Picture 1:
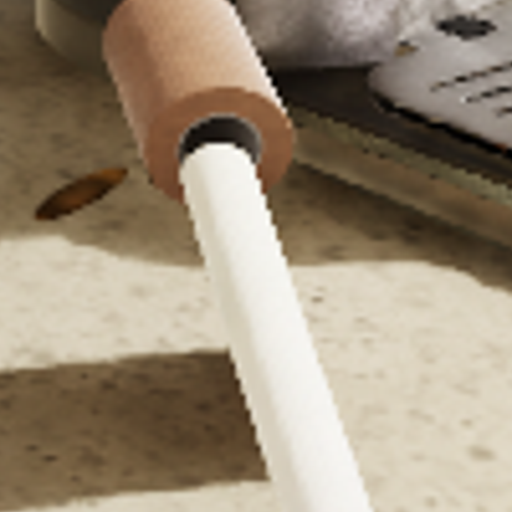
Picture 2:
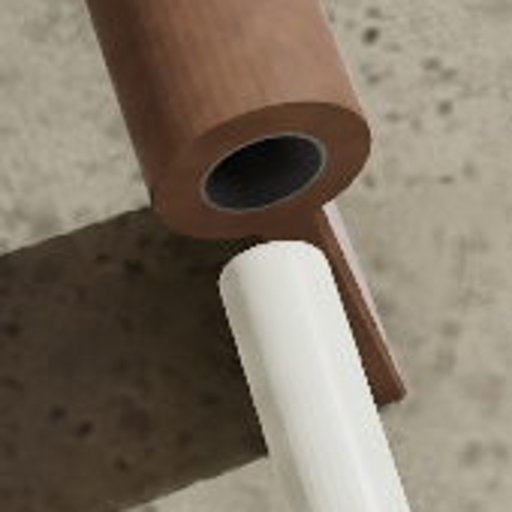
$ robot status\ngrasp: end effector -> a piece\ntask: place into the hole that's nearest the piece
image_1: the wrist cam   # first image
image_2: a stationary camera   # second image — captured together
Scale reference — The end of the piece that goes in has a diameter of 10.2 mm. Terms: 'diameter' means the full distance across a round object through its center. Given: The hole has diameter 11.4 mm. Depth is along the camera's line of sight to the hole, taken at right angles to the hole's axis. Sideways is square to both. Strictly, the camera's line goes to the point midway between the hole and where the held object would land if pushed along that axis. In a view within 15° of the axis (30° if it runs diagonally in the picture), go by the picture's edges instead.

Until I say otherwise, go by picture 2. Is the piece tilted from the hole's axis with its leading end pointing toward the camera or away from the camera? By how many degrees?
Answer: Toward, 6°
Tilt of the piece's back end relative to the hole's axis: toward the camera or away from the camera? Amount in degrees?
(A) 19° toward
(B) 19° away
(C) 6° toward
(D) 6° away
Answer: D
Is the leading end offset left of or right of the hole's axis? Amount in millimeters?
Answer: Left, 2.3 mm
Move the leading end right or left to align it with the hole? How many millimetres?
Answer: Right, 2.3 mm
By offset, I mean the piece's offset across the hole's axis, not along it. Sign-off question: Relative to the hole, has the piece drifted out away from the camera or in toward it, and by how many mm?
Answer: In toward the camera, 2.8 mm
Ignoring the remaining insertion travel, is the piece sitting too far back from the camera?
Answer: No.
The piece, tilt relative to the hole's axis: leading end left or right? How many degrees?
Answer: Right, 3°
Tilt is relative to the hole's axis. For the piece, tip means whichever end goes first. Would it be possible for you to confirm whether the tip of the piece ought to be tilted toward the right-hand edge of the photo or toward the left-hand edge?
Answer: It ought to be tilted toward the left-hand edge.
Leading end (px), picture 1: (215, 167)
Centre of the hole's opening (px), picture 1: (219, 149)
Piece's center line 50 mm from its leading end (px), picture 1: (274, 389)
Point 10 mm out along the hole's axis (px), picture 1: (233, 180)
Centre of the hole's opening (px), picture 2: (263, 174)
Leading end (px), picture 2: (267, 258)
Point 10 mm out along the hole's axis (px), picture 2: (296, 263)
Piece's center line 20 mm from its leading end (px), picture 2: (329, 464)
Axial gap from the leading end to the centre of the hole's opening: 10.0 mm
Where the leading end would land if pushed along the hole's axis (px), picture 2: (235, 167)
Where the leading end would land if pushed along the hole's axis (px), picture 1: (202, 136)
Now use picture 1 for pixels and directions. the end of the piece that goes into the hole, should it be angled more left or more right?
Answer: left
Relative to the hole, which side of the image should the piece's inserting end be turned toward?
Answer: Left
